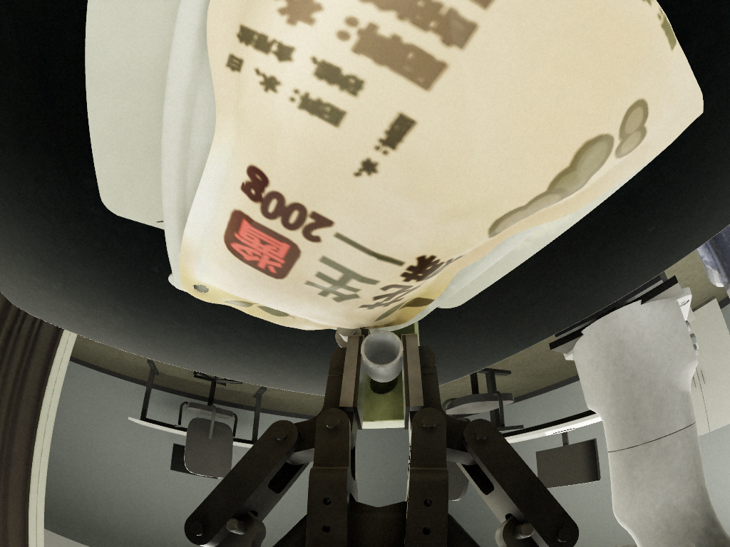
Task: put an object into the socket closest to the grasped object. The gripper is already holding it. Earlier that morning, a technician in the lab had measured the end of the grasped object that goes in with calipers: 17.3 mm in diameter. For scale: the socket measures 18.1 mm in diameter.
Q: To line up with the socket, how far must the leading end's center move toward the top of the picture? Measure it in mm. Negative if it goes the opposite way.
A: 3
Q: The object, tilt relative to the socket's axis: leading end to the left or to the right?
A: Left
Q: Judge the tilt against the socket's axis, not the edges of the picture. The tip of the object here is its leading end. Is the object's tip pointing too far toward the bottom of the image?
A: Yes
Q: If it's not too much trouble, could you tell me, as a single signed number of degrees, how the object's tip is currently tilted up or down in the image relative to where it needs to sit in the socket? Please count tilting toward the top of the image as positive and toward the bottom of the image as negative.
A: -6°
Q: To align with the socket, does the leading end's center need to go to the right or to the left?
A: Left
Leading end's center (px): [383, 366]
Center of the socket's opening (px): [381, 378]
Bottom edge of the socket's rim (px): [382, 393]
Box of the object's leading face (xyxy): [365, 350, 402, 383]
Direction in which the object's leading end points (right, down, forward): [0.09, 0.64, 0.76]
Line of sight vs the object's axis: 23 degrees
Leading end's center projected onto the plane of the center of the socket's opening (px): [393, 382]
